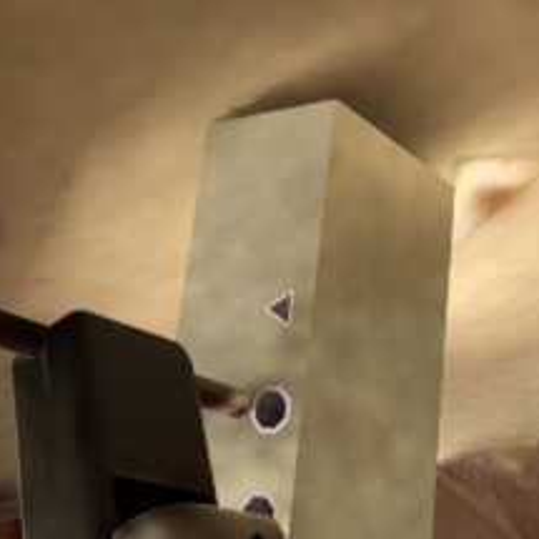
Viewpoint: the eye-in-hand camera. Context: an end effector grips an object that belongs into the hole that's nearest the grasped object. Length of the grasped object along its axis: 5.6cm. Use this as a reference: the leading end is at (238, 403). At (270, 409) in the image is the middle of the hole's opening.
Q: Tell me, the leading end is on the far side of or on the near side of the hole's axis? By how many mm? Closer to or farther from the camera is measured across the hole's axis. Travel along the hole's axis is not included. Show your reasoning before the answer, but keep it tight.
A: Leading end at (238, 403), hole at (270, 409)
Gap along the axis ≈ 1.5 mm
Pushed straight in, it lands at (244, 405)
Its miss has a component of 26.0 px to the far side
Scale that way ≈ 5.33 px/mm
Offset = 26.0 / 5.33 = 4.9 mm
So: far side, 4.9 mm
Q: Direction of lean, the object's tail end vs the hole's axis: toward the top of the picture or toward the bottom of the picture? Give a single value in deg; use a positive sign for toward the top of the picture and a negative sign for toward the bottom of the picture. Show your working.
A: Leading end at (238, 403)
30 mm back along its center line: (84, 355)
If it were straight, that would be at (89, 360)
The difference has a component of 3.2 px toward the top of the picture
At about 8.13 px/mm, that's 3.2 / 8.13 = 0.4 mm
Its tail end leans asin(0.4 / 30) = 1° that way, so its leading end points toward the bottom of the picture
So: 1
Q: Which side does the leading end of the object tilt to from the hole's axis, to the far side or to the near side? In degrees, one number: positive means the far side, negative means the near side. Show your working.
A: If it were straight, the object would be seen about 40° from end-on
It's seen about 42° from end-on
Its tail end leans 42 - 40 = 2° to the far side, so its leading end points to the near side
So: -2
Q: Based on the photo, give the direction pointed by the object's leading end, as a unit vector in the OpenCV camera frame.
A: [0.61, 0.32, 0.72]
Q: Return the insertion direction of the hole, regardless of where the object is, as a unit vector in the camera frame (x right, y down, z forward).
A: [0.59, 0.30, 0.75]
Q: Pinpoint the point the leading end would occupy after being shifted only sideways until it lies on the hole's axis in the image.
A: (264, 407)
